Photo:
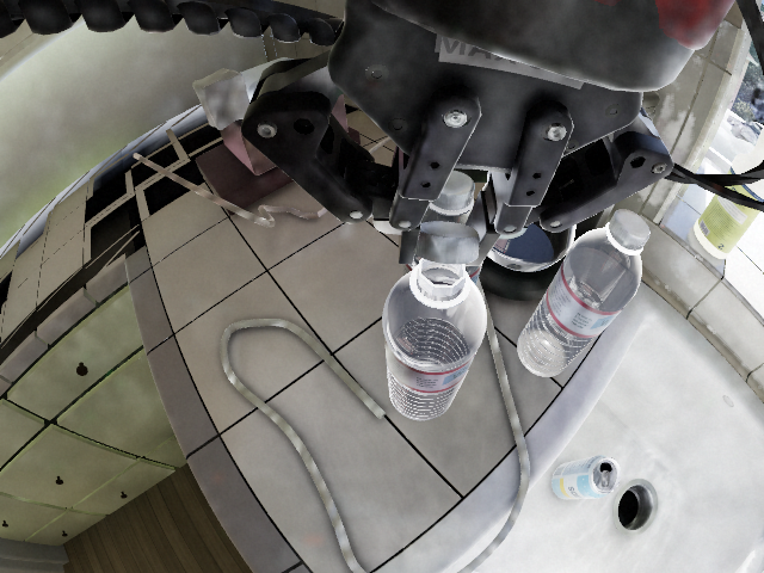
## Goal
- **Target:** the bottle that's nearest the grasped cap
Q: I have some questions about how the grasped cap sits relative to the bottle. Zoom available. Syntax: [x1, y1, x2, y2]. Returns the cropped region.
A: [370, 210, 490, 330]
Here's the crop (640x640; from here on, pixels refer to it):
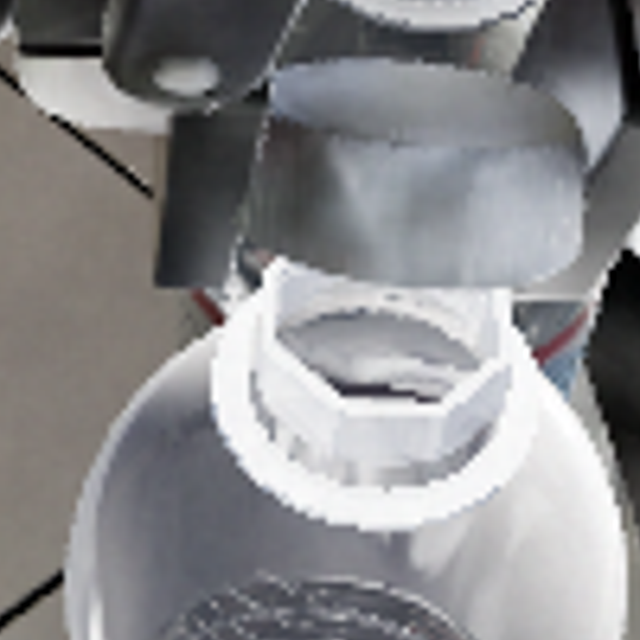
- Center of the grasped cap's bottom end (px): (405, 228)
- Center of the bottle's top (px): (387, 312)
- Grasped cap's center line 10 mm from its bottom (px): (416, 116)
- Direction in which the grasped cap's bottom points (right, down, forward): [-0.02, 0.90, 0.43]
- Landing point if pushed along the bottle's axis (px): (392, 316)
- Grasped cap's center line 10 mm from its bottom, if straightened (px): (416, 146)

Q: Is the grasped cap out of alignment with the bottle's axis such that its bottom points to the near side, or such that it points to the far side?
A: Near side
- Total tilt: 29 deg
